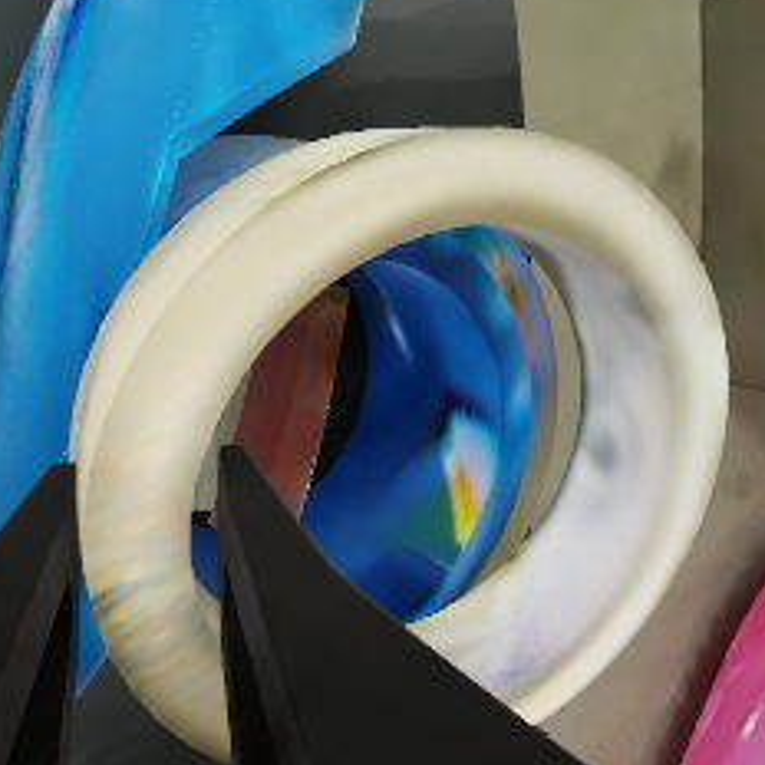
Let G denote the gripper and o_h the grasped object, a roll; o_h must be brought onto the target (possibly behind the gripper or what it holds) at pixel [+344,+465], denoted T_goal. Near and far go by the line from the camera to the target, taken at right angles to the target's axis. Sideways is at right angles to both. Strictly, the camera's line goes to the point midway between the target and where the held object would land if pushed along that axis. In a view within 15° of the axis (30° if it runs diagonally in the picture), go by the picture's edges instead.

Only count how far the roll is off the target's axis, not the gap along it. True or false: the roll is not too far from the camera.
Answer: True
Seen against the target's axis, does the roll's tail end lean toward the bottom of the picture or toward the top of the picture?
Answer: down
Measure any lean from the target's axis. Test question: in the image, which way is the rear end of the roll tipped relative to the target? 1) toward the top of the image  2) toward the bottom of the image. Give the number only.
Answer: 2
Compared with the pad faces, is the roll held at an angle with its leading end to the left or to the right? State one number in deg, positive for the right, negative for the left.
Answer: -14
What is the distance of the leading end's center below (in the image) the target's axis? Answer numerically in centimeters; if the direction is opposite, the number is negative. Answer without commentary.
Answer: -0.8
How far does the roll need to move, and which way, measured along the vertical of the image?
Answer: 8 mm toward the bottom
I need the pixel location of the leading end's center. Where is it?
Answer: (392, 439)
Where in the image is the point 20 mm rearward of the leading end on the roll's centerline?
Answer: (459, 484)
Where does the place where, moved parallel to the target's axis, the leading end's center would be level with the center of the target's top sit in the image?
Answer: (344, 414)
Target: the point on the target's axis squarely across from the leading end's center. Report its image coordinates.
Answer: (392, 494)
